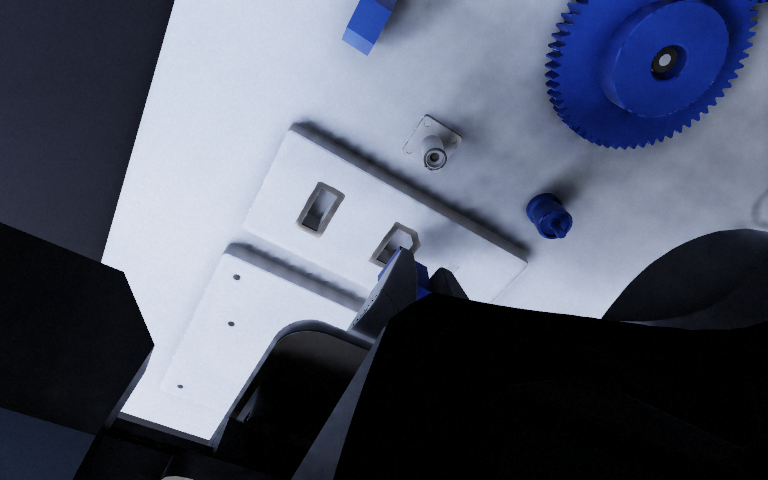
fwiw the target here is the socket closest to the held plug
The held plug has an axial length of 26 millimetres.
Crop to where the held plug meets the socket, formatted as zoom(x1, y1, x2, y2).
zoom(350, 200, 450, 300)
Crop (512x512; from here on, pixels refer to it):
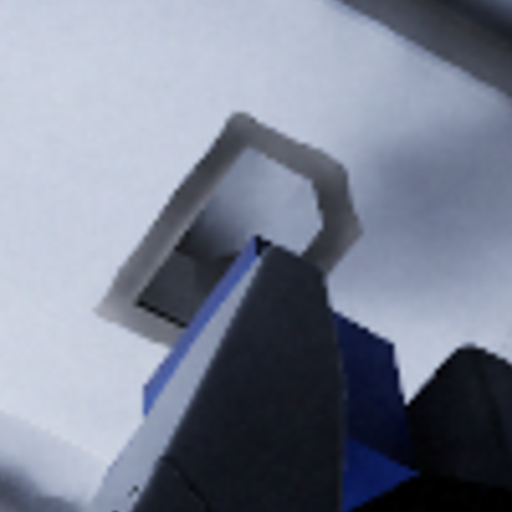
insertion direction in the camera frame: [0.01, -0.53, 0.85]
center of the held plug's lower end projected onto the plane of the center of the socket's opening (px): [238, 232]
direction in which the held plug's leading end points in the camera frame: [-0.01, -0.48, 0.88]
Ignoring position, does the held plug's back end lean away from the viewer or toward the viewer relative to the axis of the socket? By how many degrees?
toward, 3 degrees
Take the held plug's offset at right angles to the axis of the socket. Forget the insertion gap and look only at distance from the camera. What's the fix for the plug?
Move it away from the camera.
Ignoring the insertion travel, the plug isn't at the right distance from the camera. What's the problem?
It's too close to the camera.
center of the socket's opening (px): [238, 252]
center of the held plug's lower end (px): [240, 335]
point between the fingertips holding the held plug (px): [328, 346]
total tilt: 4 degrees
